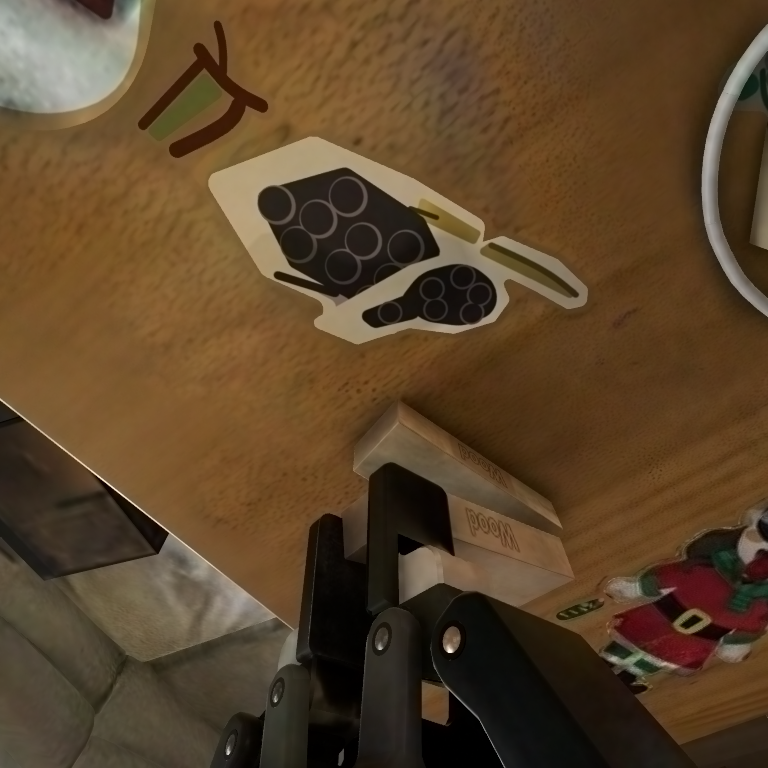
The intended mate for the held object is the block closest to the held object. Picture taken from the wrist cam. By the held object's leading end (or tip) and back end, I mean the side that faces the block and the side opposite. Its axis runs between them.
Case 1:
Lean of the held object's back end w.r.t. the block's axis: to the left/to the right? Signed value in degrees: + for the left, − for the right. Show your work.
Leading end at (458, 526)
10 mm back along its center line: (465, 555)
If it were straight, that would be at (463, 550)
The difference has a component of 1.0 px to the right
At about 3.35 px/mm, that's 1.0 / 3.35 = 0.3 mm
Its back end leans asin(0.3 / 10) = 2° that way, so its leading end points to the left
Final answer: -2

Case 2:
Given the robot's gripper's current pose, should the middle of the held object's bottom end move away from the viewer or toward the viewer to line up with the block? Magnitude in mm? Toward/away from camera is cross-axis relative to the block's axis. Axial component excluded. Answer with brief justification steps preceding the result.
Leading end at (458, 526), block at (462, 501)
Gap along the axis ≈ 13.9 mm
Pushed straight on, it lands at (453, 496)
Its miss has a component of 6.2 px toward the viewer
Scale that way ≈ 2.26 px/mm
Offset = 6.2 / 2.26 = 2.7 mm
Final answer: 2.7 mm away

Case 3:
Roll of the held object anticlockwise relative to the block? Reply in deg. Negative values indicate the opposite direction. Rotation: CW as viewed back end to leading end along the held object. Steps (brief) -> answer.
Across its leading end, its midline runs from (432, 542) to (486, 508)
Matched to the block, that would run from (433, 542) to (486, 507)
So it's rolled about 1° clockwise
Final answer: -1

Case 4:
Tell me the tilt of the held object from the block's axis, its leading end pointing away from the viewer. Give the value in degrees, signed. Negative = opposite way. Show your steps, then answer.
Leading end at (458, 526)
10 mm back along its center line: (465, 555)
If it were straight, that would be at (463, 550)
The difference has a component of 7.3 px away from the viewer
At about 2.4 px/mm, that's 7.3 / 2.4 = 3.0 mm
Its back end leans asin(3.0 / 10) = 17° that way, so its leading end points toward the viewer
Final answer: -17
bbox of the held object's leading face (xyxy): [339, 470, 560, 566]
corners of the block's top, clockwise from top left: (398, 420), (565, 529), (515, 569), (350, 471)
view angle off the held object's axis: 62°
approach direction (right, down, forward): [-0.01, -0.47, 0.88]
